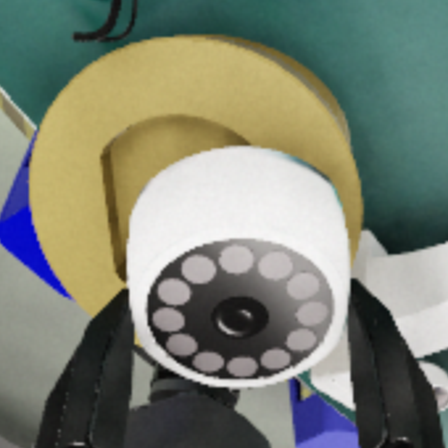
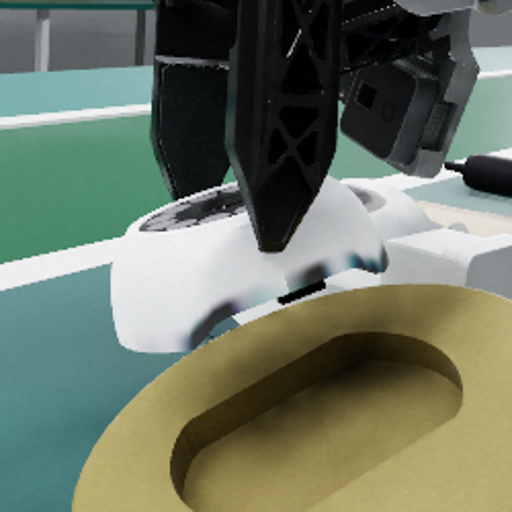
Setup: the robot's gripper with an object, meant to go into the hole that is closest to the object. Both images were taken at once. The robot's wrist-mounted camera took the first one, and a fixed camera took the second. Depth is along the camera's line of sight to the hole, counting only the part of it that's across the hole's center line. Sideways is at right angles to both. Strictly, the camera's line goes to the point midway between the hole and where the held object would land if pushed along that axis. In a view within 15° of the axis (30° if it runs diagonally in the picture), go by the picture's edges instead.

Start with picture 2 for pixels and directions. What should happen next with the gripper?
Tilt the object's rear end 4° left and 10° toward the camera, pivoting on its leading end. Move the object 3.4 mm right and 27.6 mm toward the camera. Then guide it straight in.

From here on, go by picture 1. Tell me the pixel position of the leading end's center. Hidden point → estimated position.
[239, 262]

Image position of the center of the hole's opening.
[180, 219]

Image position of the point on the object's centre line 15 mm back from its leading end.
[240, 289]

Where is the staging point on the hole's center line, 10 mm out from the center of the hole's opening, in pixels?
[173, 228]

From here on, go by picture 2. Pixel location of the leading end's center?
[253, 296]

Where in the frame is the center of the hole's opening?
[312, 418]

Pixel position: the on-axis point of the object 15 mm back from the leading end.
[238, 247]

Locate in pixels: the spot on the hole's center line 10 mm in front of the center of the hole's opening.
[300, 387]

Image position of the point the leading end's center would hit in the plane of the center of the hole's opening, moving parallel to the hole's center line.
[283, 374]

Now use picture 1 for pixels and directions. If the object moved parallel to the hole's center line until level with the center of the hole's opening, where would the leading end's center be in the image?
[250, 230]
